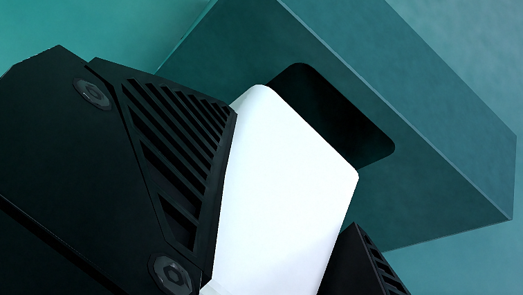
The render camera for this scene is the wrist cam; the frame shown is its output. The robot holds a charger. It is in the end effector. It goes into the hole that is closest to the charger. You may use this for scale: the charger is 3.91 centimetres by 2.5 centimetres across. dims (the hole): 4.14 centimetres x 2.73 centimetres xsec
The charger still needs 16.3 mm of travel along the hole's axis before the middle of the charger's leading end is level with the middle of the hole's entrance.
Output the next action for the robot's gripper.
Swing the charger's back end 3° to the right and 4° further from the camera, pivoting on its leading end. Shift the charger 6.7 mm to the right and 3.4 mm further from the camera. Then push it straight in.
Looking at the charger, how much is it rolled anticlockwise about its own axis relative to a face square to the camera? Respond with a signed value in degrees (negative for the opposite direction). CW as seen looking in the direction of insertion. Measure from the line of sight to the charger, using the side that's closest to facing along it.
-21
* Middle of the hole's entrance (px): x=321, y=123
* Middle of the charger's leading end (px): x=286, y=146
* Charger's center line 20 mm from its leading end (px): x=259, y=198
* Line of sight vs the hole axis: 47°
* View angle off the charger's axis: 47°
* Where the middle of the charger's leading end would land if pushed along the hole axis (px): x=304, y=107
